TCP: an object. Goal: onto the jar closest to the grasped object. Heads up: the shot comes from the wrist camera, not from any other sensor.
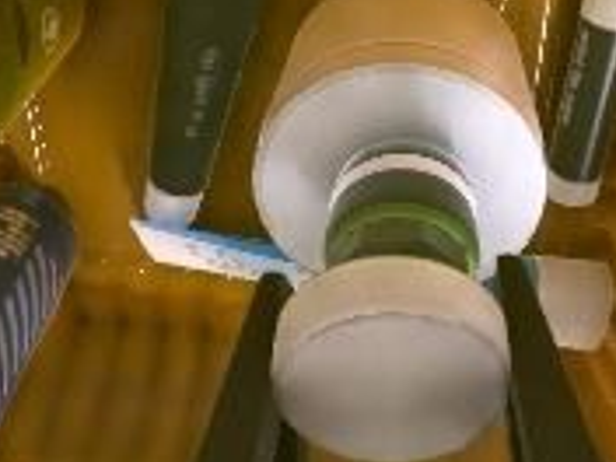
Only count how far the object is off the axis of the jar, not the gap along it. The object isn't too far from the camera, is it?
No, it isn't.

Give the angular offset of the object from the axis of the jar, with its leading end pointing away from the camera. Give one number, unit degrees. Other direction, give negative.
+2.4
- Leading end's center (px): (392, 344)
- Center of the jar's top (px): (399, 296)
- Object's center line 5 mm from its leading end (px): (391, 369)
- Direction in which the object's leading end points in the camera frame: [0.04, -0.43, 0.90]
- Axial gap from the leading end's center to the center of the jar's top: 28.2 mm
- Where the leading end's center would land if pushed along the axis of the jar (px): (400, 222)
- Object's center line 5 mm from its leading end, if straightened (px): (390, 370)
